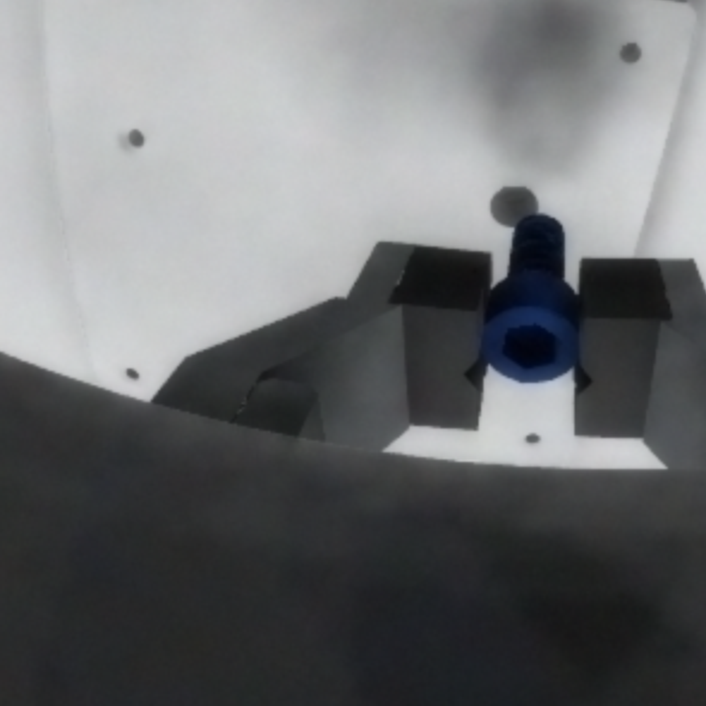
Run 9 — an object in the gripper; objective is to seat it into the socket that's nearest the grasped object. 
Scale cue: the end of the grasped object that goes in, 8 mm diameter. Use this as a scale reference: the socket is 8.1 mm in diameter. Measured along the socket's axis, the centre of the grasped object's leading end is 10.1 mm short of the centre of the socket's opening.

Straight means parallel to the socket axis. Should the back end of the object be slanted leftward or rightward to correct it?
It should be slanted rightward.
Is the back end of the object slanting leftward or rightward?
It slants leftward.
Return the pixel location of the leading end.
(539, 234)
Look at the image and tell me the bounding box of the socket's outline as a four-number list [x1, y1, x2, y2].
[490, 186, 537, 227]
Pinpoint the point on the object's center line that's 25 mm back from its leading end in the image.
(531, 330)
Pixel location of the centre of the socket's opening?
(514, 207)
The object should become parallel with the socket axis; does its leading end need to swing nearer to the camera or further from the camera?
Nearer
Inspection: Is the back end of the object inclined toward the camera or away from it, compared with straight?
The back end is inclined 4° toward the camera.
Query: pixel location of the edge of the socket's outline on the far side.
(516, 227)
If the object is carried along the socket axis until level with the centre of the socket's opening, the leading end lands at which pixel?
(534, 201)
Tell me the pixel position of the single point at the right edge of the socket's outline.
(538, 204)
